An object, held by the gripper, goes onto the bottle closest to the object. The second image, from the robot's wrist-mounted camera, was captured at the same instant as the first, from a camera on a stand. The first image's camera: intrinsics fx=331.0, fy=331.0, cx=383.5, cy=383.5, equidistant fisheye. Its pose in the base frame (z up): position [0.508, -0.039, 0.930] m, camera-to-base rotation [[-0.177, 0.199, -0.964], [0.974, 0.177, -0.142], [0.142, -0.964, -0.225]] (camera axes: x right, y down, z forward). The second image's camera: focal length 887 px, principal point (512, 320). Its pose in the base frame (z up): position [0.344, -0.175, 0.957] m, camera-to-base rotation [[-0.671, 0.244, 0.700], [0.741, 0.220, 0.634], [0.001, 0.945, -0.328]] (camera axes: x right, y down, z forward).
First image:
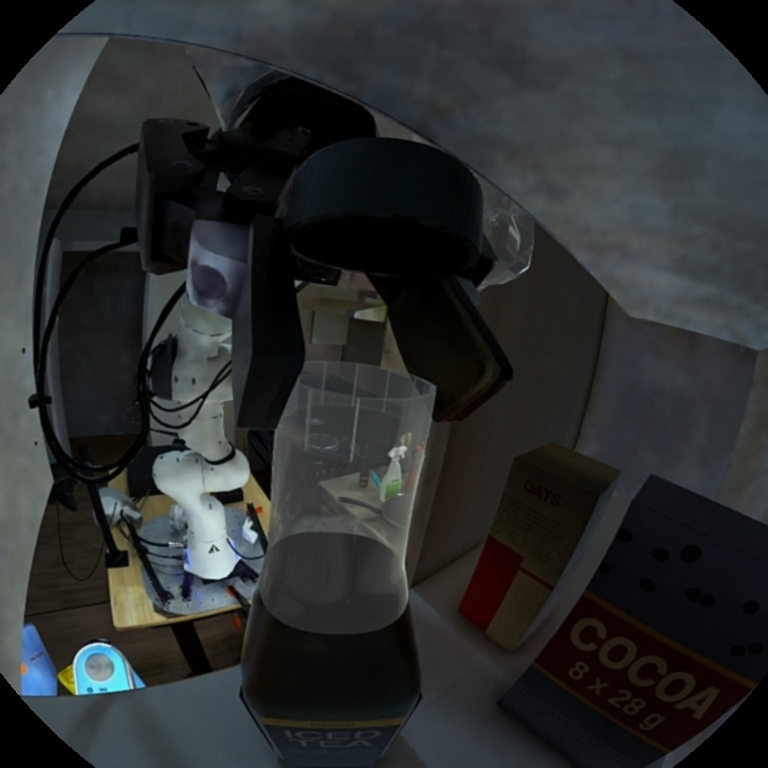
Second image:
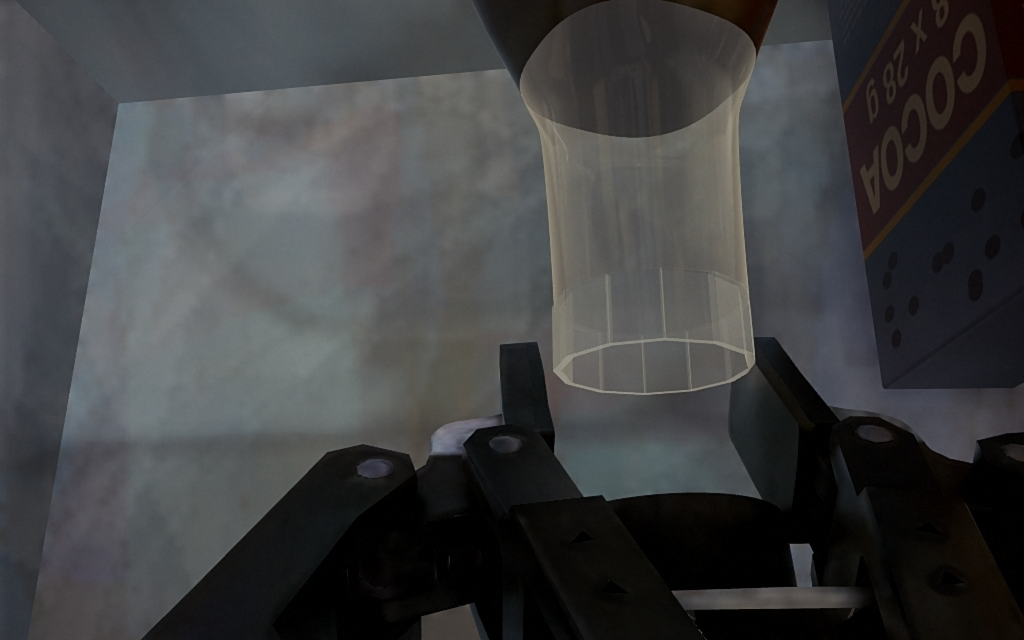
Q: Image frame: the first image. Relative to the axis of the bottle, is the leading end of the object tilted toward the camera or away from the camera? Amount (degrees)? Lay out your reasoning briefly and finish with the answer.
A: If it were straight, the object would be seen about 99° from end-on
It's seen about 107° from end-on
Its rear end leans 107 - 99 = 8° away from the camera, so its leading end points toward the camera
Final answer: 8 degrees toward
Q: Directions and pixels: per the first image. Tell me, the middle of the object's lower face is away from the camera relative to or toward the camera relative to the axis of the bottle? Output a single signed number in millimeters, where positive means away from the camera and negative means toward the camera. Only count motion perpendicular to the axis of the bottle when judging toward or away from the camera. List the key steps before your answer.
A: The first image: leading end at (380, 252), bottle at (357, 376)
The second image: leading end at (659, 527), bottle at (653, 369)
Let g be the gap along the axis, d the offset away from the first image's camera, and s the offset to the right in the first image
s ≈ 1.0 mm
In the first image it looks 25.9 mm out along the axis: 0.98 g + 0.21 d = 25.9
In the second image it looks -0.5 mm across the axis (right is positive): 0.63 d + 0.78 s = -0.5
Solving: g = 26.9 mm, d = -2.0 mm
Final answer: -2.0
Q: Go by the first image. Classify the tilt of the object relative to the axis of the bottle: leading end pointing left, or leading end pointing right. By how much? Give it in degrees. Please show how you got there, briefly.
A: Leading end at (380, 252)
10 mm back along its center line: (384, 210)
If it were straight, that would be at (386, 208)
The difference has a component of 1.9 px left
At about 4.75 px/mm, that's 1.9 / 4.75 = 0.4 mm
Its rear end leans asin(0.4 / 10) = 2° that way, so its leading end points right
Final answer: 2 degrees right
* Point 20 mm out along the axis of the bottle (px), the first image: (370, 285)
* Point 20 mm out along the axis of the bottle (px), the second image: (660, 483)
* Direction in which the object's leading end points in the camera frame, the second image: [-0.04, -0.89, 0.46]
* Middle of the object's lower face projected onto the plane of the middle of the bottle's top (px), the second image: (651, 373)
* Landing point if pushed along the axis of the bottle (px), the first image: (362, 378)
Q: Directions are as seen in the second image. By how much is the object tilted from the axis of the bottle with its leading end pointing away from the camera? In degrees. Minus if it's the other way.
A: +8
